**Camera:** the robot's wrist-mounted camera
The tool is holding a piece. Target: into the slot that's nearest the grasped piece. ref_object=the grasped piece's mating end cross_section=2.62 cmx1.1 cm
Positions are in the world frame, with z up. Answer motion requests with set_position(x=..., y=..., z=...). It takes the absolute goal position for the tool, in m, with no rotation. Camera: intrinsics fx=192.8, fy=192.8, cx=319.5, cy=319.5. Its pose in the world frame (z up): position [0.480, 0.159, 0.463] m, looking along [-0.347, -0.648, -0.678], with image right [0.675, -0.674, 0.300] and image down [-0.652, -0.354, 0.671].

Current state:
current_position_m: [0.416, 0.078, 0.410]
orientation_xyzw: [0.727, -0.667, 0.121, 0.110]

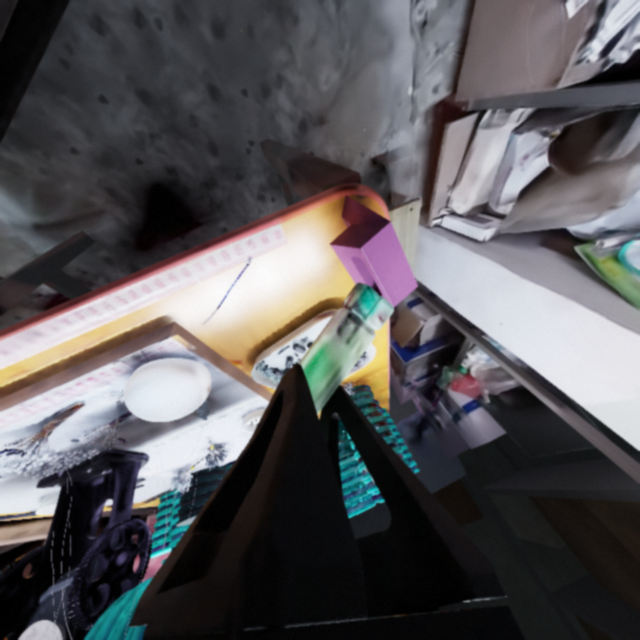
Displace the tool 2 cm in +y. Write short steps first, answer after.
Now at [0.416, 0.078, 0.410]
Move by [0.000, 0.020, 0.000]
x: 0.416 + 0.000 = 0.416
y: 0.078 + 0.020 = 0.098
z: 0.410 + 0.000 = 0.410
Answer: set_position(x=0.416, y=0.098, z=0.410)
